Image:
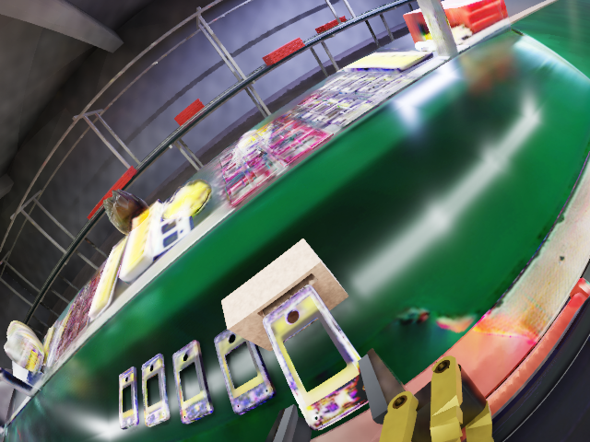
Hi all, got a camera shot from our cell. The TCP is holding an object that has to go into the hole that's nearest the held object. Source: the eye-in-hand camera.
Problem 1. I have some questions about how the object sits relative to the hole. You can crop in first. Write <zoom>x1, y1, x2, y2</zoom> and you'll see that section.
<zoom>130, 212, 360, 442</zoom>
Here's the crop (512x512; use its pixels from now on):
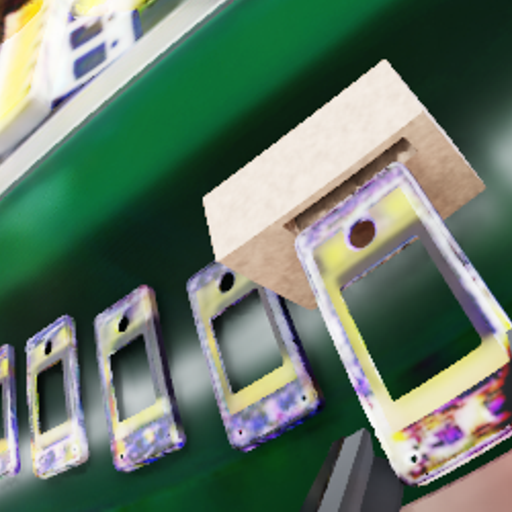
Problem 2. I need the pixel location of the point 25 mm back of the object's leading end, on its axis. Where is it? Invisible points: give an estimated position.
(373, 251)
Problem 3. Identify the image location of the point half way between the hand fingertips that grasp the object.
(454, 401)
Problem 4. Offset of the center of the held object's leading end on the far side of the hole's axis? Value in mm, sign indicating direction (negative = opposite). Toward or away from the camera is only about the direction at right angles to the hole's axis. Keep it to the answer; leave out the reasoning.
2.8
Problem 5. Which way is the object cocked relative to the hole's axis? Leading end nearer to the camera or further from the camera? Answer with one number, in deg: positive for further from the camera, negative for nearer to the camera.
-2
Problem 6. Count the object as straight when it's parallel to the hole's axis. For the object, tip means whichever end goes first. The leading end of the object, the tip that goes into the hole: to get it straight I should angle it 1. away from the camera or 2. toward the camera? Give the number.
1
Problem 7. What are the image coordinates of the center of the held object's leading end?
(347, 202)
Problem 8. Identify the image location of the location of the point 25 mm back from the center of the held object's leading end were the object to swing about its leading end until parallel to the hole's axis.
(371, 251)
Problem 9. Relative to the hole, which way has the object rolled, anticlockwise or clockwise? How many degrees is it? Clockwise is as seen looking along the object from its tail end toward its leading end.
2° anticlockwise
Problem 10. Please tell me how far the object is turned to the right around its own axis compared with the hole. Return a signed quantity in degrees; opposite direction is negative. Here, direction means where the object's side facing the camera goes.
-2
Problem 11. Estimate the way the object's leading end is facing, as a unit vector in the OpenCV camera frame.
[-0.37, -0.48, 0.80]
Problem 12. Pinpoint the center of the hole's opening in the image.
(349, 189)
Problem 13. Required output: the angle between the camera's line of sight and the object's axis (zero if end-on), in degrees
52
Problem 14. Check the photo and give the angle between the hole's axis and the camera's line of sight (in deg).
49
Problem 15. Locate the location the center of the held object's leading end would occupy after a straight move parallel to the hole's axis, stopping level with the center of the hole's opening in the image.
(345, 197)
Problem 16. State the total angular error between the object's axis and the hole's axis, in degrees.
2
